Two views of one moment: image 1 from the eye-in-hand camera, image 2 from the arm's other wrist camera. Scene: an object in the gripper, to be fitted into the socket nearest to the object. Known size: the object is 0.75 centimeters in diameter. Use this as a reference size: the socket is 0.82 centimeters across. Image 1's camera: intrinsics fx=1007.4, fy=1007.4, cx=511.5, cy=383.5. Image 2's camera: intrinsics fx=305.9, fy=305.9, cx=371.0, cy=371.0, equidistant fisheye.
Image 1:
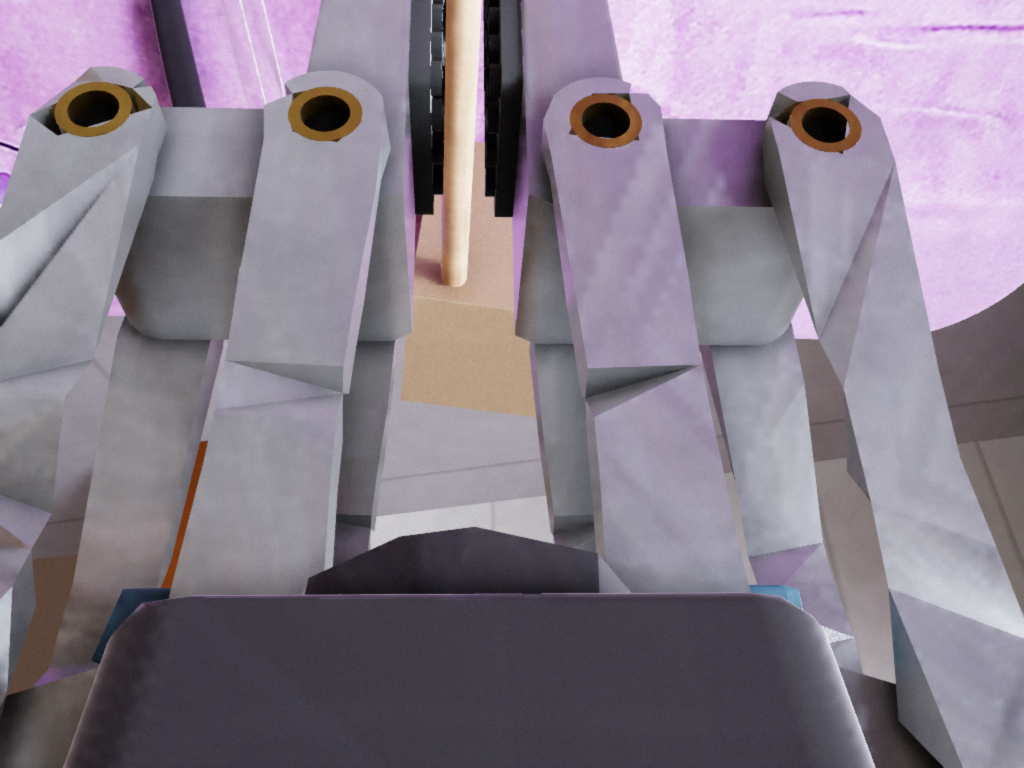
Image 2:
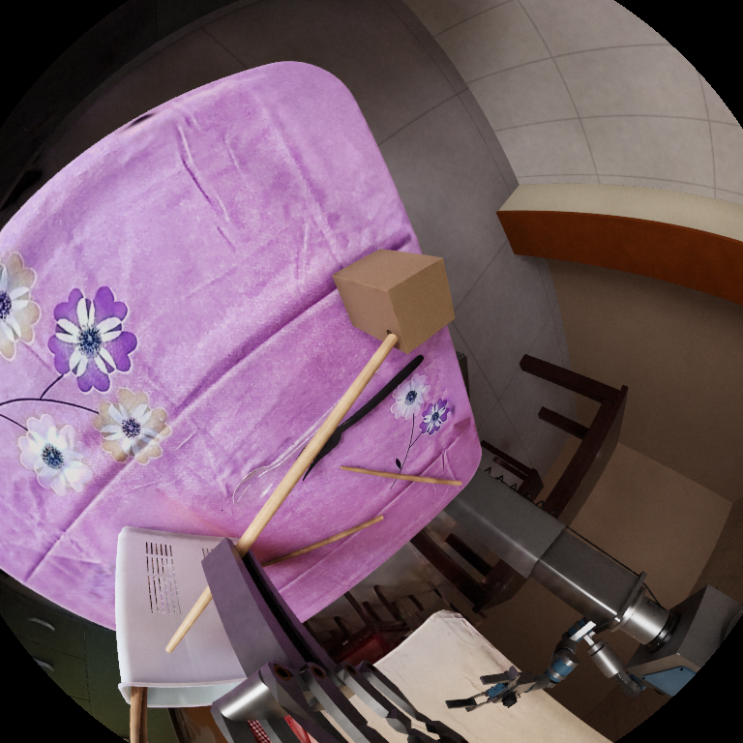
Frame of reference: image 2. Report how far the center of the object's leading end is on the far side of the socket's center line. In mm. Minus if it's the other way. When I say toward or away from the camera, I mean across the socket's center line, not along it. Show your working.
Image 2: leading end at [393, 337], socket at [390, 334]
Image 1: leading end at [454, 276], socket at [454, 266]
Let g be the gap along the axis, d the offset away from image 2's camera, and s the offset downward in image 2
s ≈ 2.8 mm
In image 2 it looks -0.6 mm out along the axis: 0.91 g + 0.41 d = -0.6
In image 1 it looks 0.3 mm across the axis (right is positive): -0.59 d - 0.81 s = 0.3
Solving: g = 1.3 mm, d = -4.4 mm
So: -4.4

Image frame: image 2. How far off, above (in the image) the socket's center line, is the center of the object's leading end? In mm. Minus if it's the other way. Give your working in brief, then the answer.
Leading end at [393, 337], socket at [390, 334]
Gap along the axis ≈ 1.2 mm
Pushed straight in, it lands at [394, 336]
Its miss has a component of 4.0 px down in the image
Scale that way ≈ 1.42 px/mm
Offset = 4.0 / 1.42 = 2.8 mm
So: -2.8

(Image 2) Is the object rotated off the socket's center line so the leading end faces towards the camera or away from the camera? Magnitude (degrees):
away, 16°

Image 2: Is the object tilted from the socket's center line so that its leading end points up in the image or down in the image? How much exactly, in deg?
up, 14°

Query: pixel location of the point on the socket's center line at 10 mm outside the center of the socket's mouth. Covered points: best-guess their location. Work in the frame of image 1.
[457, 243]

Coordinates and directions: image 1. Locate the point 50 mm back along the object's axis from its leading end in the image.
[456, 200]

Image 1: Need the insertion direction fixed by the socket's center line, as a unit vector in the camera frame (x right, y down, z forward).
[-0.13, 0.61, 0.78]

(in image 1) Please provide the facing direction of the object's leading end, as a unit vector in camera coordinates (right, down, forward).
[-0.06, 0.28, 0.96]

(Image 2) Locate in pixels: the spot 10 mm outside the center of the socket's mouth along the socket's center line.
[379, 342]

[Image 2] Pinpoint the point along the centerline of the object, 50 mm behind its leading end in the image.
[355, 389]

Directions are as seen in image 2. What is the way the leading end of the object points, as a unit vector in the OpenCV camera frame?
[0.50, -0.69, 0.52]

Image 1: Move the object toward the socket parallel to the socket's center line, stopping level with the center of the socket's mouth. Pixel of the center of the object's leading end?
[453, 279]
